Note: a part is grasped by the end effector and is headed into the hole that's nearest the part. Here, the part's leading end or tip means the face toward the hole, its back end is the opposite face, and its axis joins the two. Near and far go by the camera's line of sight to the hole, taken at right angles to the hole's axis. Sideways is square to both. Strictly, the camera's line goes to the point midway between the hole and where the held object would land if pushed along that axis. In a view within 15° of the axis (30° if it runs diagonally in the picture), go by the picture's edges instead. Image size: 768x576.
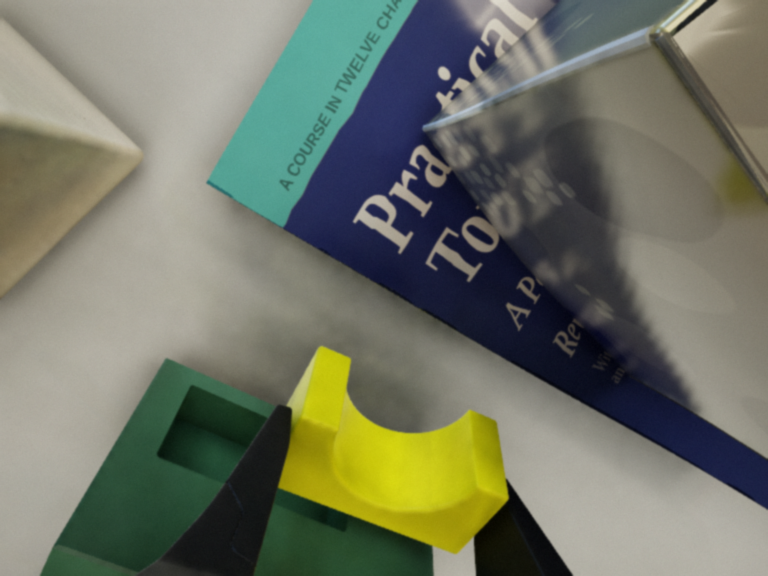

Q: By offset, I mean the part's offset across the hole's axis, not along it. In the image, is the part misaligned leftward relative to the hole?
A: No
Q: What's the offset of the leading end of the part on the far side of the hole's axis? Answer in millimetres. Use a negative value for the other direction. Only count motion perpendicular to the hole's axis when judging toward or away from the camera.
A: -1
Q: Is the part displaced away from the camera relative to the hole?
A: No
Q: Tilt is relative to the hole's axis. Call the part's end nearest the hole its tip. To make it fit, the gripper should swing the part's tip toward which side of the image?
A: Left
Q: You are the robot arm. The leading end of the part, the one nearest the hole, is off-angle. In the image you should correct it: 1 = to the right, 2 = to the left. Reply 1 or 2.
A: 2
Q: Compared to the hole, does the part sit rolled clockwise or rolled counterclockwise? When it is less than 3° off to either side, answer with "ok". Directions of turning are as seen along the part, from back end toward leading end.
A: ok
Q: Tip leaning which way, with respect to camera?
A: Away from the camera.
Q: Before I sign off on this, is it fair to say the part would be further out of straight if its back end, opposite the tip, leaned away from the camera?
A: No
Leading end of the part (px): (367, 479)
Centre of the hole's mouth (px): (265, 455)
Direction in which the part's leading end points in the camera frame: [-0.44, 0.76, 0.48]
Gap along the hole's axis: 20 mm
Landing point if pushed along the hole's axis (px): (336, 516)
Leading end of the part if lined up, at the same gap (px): (292, 416)
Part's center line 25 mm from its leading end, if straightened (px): (410, 426)
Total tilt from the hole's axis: 4°
